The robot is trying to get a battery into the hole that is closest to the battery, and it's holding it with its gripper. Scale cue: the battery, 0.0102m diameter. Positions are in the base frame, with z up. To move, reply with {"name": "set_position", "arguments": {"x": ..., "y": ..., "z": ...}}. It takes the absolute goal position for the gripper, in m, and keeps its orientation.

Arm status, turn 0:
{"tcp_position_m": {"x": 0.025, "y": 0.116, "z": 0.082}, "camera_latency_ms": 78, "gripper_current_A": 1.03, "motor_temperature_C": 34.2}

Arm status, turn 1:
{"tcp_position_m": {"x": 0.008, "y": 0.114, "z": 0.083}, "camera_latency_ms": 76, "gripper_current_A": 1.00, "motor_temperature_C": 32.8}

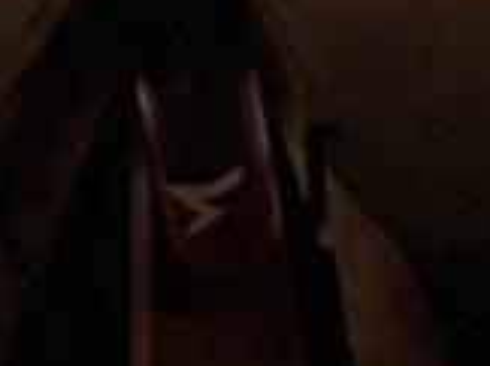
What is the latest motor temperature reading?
32.8 C
